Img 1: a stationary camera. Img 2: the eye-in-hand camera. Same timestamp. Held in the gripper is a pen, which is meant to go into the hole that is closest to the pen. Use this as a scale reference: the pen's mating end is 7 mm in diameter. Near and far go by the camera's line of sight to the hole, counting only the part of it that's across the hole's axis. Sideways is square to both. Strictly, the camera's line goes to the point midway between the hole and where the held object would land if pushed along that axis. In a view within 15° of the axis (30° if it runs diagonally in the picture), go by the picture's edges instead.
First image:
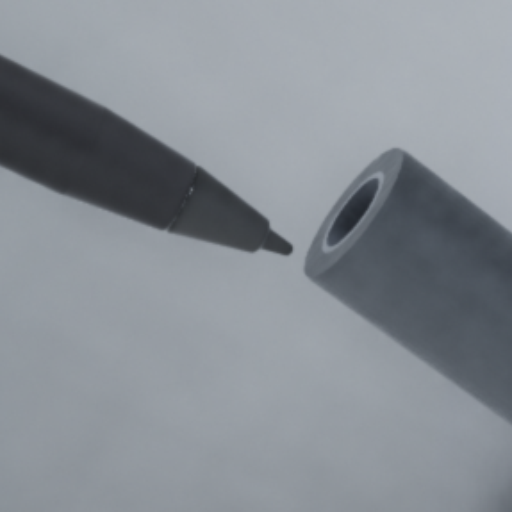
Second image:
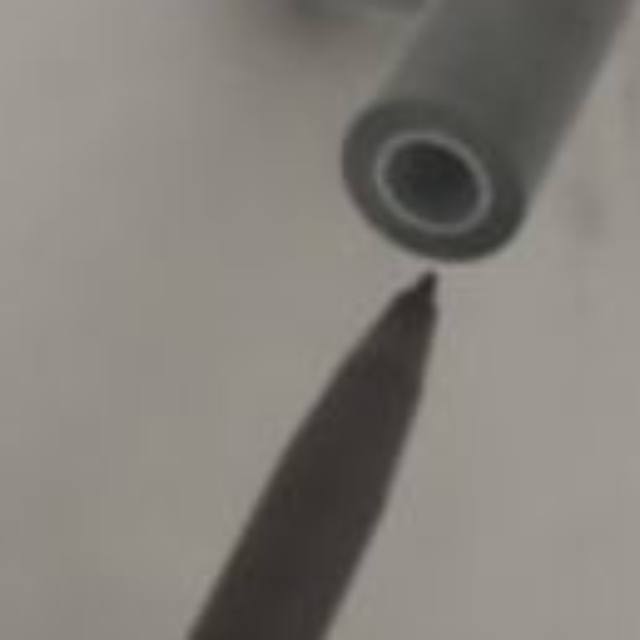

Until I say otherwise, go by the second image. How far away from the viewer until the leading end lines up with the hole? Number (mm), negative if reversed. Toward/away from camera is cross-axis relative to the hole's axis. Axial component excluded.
-5.6
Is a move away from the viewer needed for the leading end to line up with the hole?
No
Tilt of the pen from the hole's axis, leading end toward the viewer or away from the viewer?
Toward
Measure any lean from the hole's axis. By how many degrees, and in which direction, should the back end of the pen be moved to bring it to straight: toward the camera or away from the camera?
9.7°, toward the camera
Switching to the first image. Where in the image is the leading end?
(292, 252)
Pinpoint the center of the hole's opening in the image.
(352, 212)
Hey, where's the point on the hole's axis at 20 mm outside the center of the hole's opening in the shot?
(186, 88)
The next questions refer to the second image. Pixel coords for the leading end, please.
(432, 272)
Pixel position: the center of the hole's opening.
(432, 183)
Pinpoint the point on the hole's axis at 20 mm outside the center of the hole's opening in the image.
(339, 344)
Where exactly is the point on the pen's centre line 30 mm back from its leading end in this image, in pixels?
(289, 571)
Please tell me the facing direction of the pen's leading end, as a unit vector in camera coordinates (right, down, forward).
[0.35, -0.81, 0.48]
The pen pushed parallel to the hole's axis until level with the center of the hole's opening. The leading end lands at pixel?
(444, 251)
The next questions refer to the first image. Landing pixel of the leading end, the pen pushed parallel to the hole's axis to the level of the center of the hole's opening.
(315, 268)
